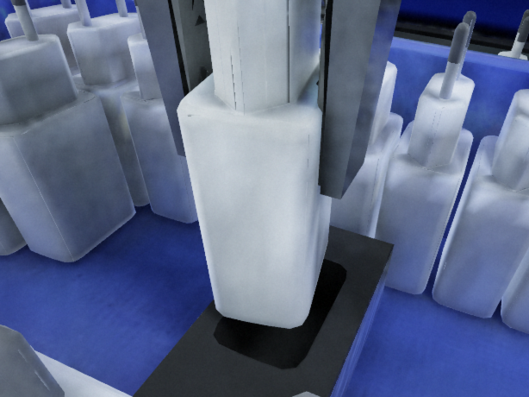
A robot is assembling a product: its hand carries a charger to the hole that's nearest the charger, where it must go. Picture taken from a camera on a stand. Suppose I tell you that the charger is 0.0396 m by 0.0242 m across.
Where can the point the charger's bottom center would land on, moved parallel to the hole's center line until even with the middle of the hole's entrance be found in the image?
(277, 277)

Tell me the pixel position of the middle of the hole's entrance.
(286, 299)

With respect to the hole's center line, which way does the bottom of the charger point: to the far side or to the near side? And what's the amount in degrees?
1° to the far side

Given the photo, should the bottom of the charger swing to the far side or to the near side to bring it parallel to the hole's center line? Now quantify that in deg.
1° to the near side

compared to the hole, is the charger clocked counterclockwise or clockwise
counterclockwise

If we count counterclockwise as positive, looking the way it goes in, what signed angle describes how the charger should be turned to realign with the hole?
-12°

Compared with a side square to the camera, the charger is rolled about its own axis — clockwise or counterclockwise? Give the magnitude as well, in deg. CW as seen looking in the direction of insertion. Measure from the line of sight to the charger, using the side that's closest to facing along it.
17° clockwise

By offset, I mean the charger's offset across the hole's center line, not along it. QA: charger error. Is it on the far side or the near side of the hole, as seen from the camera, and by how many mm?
Far side, 8.5 mm

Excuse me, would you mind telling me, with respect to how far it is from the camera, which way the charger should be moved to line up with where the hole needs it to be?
Nearer the camera

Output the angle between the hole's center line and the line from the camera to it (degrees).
41

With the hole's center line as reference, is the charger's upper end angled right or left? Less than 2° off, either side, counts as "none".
none

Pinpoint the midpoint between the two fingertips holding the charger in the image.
(272, 155)

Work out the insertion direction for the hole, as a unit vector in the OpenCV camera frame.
[-0.07, 0.75, 0.66]

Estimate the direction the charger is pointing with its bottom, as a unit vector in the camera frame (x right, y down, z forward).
[-0.07, 0.73, 0.68]

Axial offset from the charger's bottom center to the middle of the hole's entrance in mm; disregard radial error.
2.8 mm

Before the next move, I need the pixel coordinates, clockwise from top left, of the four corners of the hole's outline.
(279, 243), (352, 267), (295, 376), (205, 339)

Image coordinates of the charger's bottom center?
(277, 270)
